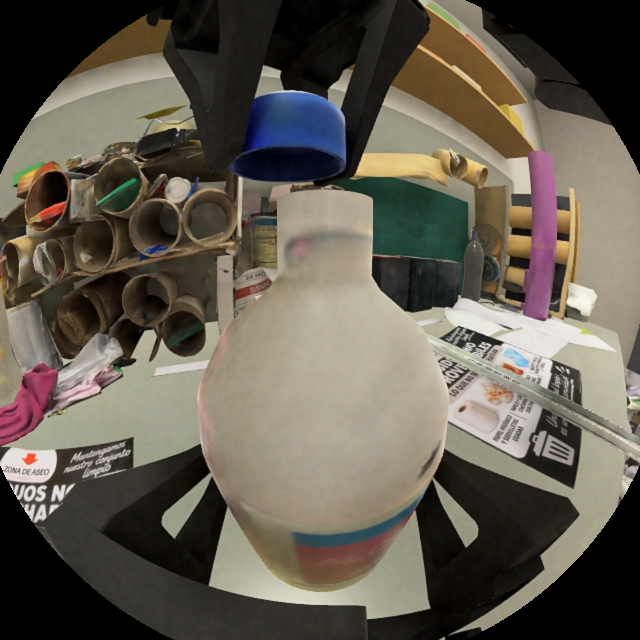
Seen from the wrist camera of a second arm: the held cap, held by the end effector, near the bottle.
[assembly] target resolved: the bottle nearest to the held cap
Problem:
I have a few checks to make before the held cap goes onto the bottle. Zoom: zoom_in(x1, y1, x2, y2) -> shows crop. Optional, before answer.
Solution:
zoom_in(100, 10, 380, 290)
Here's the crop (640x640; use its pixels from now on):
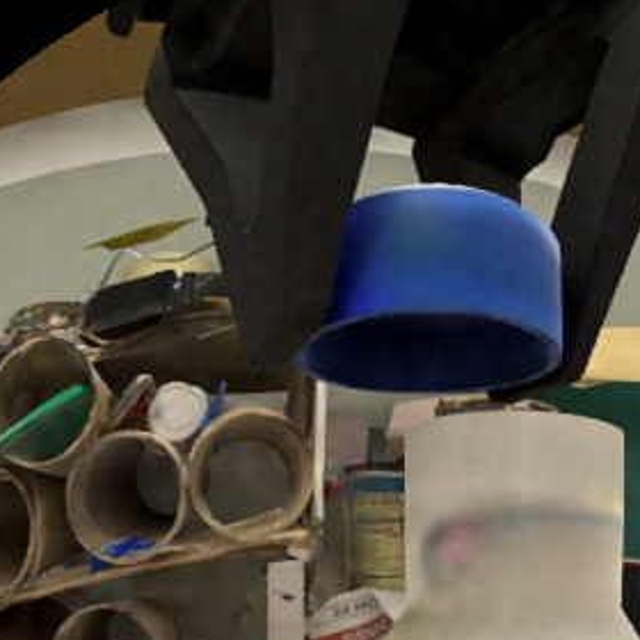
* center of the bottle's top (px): [514, 434]
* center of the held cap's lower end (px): [427, 360]
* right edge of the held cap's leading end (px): [560, 362]
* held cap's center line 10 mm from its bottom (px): [430, 281]
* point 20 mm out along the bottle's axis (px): [514, 277]
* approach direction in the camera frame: [0.00, 0.95, 0.30]
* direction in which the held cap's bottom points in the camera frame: [-0.01, 0.96, 0.28]
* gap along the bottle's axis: 8.0 mm
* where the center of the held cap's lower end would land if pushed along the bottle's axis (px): [426, 429]
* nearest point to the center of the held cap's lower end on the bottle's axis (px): [514, 368]
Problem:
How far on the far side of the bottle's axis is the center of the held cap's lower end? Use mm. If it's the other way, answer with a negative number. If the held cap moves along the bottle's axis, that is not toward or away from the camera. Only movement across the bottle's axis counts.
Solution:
-3.2
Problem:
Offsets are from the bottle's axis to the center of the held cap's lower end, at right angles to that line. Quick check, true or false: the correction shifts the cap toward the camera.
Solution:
False
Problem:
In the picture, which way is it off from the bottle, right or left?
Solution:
left
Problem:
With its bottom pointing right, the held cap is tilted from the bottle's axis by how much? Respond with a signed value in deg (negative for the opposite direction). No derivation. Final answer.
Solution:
0
